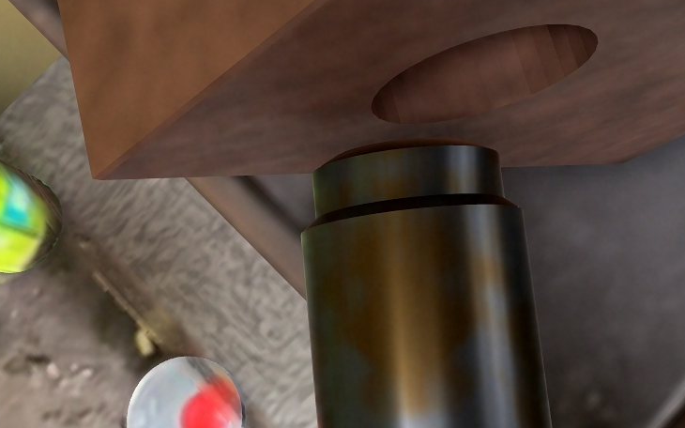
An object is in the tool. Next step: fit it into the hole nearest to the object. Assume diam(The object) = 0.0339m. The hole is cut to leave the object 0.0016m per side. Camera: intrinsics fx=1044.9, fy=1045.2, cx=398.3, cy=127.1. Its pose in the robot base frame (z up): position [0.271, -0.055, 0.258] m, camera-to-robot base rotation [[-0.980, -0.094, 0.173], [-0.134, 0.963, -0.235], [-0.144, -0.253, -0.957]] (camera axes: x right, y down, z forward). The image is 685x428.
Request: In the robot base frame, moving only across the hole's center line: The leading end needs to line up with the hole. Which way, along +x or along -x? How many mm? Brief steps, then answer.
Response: Move right ≈ 15.4 mm, along [-0.92, -0.40, -0.02]
Move farther from the camera ≈ 1.5 mm, along [0.02, 0.01, -1.00]
x: 15.4 × -0.92 + 1.5 × 0.02 = -14.1 mm
Final answer: 14.1 mm -x
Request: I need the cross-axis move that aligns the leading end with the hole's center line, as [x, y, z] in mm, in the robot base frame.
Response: [-14.1, -6.1, -1.8]
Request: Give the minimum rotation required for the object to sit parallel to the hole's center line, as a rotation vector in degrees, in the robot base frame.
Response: [3, 1, 10]
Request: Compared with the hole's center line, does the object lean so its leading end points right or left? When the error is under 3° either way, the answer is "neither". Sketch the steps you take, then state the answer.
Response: Leading end at (404, 153)
30 mm back along its center line: (426, 350)
If it were straight, that would be at (458, 343)
The difference has a component of 34.3 px left
At about 6.75 px/mm, that's 34.3 / 6.75 = 5.1 mm
Its back end leans asin(5.1 / 30) = 10° that way, so its leading end points right
Final answer: Right
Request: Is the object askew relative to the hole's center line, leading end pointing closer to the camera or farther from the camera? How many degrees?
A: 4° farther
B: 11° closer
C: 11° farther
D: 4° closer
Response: D
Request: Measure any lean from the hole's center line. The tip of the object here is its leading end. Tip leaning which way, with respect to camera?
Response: Toward the camera.
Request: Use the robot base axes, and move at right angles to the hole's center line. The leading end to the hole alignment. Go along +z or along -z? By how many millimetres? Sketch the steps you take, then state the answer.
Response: Move right ≈ 15.4 mm, along [-0.92, -0.40, -0.02]
Move farther from the camera ≈ 1.5 mm, along [0.02, 0.01, -1.00]
z: 15.4 × -0.02 + 1.5 × -1.0 = -1.8 mm
Final answer: 1.8 mm -z
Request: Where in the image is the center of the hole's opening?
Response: (484, 78)
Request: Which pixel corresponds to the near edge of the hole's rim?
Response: (478, 37)
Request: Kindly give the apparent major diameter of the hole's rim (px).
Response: 236
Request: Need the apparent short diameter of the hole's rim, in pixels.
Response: 72
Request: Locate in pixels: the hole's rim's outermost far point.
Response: (489, 110)
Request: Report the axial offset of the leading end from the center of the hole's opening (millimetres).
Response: 8.4
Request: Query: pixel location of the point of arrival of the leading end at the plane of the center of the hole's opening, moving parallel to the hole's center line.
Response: (389, 103)
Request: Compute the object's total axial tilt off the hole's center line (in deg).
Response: 10
